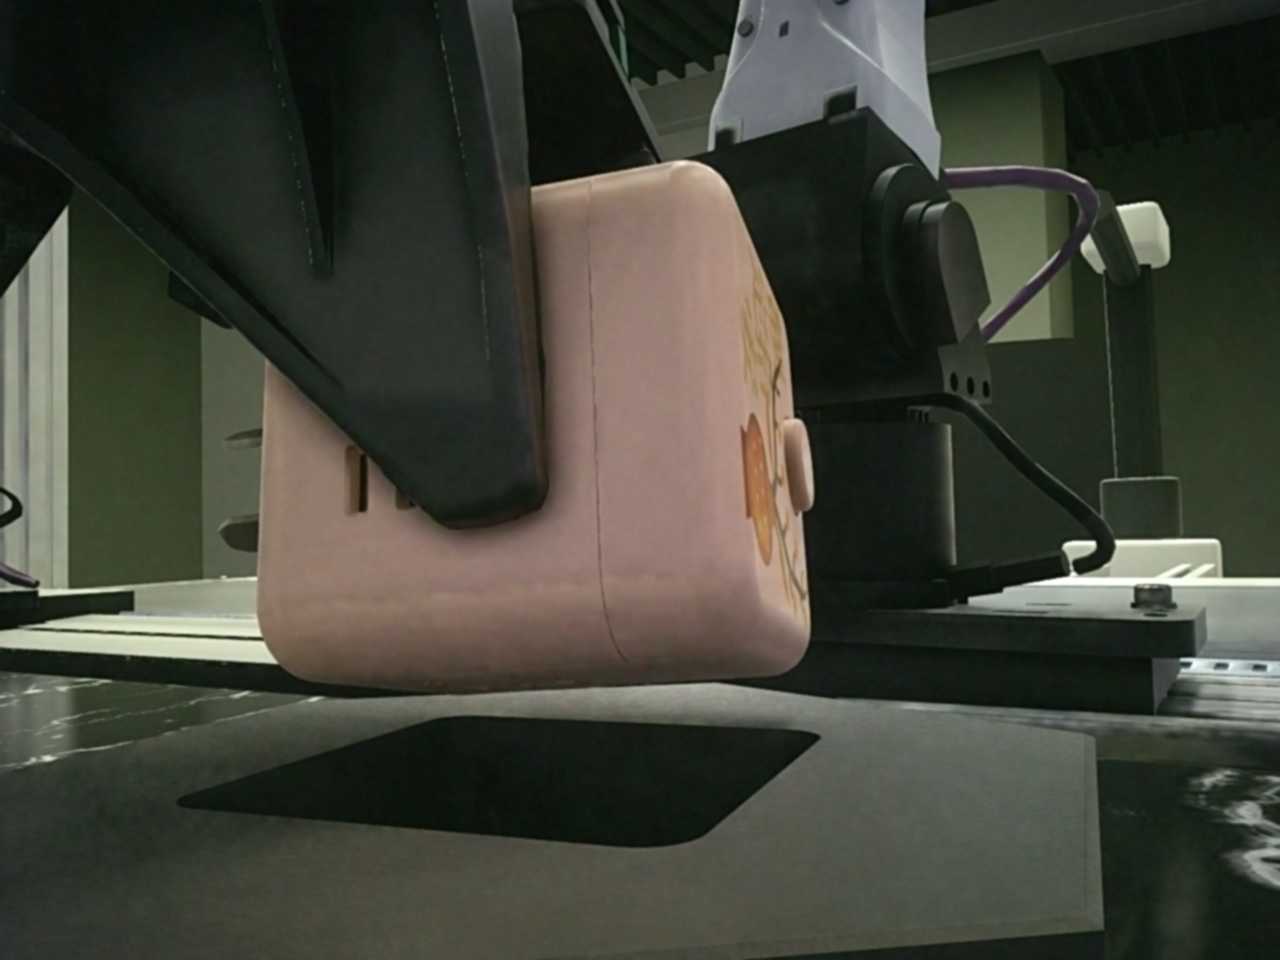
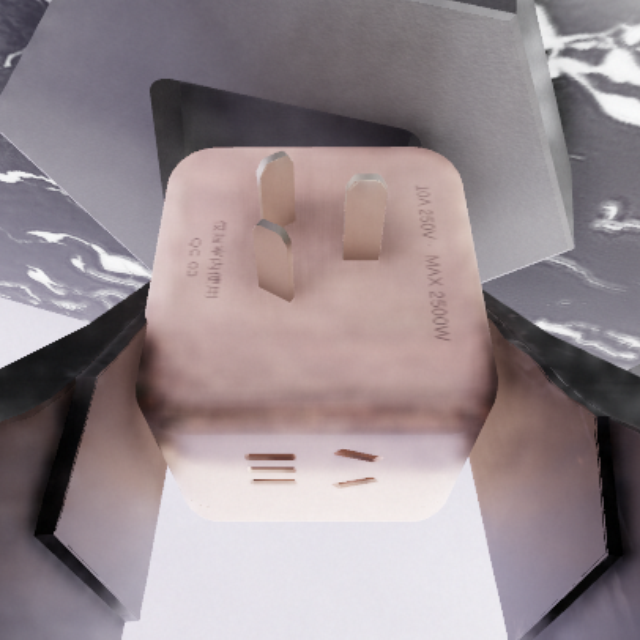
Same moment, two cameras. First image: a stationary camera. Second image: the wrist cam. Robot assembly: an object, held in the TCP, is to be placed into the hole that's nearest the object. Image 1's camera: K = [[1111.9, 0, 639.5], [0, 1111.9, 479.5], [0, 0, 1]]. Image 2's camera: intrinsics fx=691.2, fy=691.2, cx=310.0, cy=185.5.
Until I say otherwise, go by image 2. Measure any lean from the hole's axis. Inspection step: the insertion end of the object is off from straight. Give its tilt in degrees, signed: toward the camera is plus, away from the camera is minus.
-6°
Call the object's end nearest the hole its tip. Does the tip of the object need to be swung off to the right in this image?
Yes.
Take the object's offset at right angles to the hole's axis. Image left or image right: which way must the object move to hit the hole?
Image left
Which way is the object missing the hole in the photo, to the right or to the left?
It's missing it to the right.
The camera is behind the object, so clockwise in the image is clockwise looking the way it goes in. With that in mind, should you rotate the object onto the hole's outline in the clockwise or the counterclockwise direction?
Rotate it in the clockwise direction.
